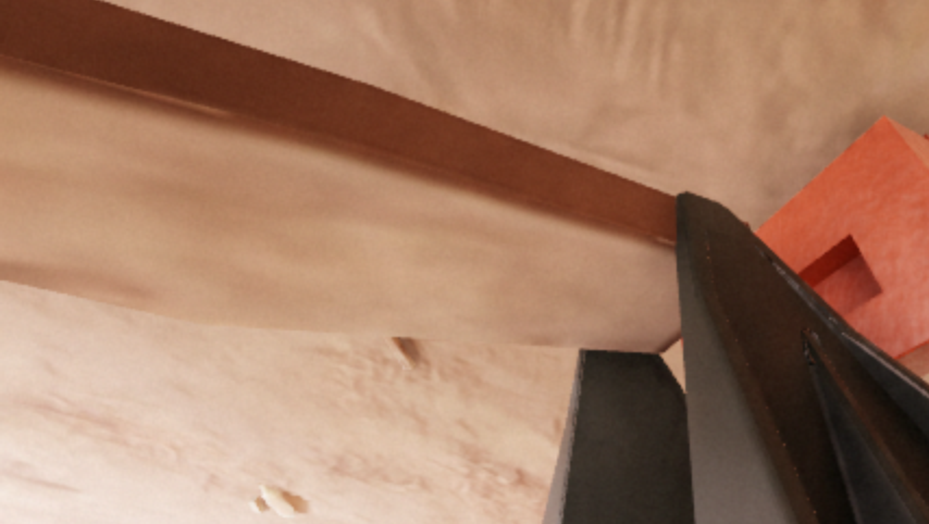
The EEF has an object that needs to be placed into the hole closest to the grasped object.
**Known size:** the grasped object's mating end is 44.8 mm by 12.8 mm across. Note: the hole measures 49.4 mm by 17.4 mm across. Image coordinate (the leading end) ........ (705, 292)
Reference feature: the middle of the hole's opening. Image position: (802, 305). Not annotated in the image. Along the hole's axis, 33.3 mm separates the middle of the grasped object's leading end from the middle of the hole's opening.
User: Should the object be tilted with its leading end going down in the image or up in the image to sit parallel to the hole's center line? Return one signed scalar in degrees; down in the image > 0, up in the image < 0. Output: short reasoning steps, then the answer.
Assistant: Leading end at (705, 292)
50 mm back along its center line: (504, 253)
If it were straight, that would be at (503, 267)
The difference has a component of 14.4 px up in the image
At about 5.33 px/mm, that's 14.4 / 5.33 = 2.7 mm
Its tail end leans asin(2.7 / 50) = 3° that way, so its leading end points down in the image
Final answer: -3

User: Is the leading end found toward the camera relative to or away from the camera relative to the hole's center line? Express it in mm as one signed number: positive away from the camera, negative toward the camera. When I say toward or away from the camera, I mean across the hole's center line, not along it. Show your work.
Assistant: Leading end at (705, 292), hole at (802, 305)
Gap along the axis ≈ 33.3 mm
Pushed straight in, it lands at (793, 302)
Its miss has a component of 9.4 px away from the camera
Scale that way ≈ 2.62 px/mm
Offset = 9.4 / 2.62 = 3.6 mm
Final answer: 3.6

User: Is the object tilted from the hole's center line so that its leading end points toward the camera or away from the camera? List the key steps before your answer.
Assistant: Leading end at (705, 292)
50 mm back along its center line: (504, 253)
If it were straight, that would be at (503, 267)
The difference has a component of 3.1 px away from the camera
At about 1.08 px/mm, that's 3.1 / 1.08 = 2.9 mm
Its tail end leans asin(2.9 / 50) = 3° that way, so its leading end points toward the camera
Final answer: Toward
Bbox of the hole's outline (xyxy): [742, 233, 883, 370]
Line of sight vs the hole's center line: 41°
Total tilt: 5°
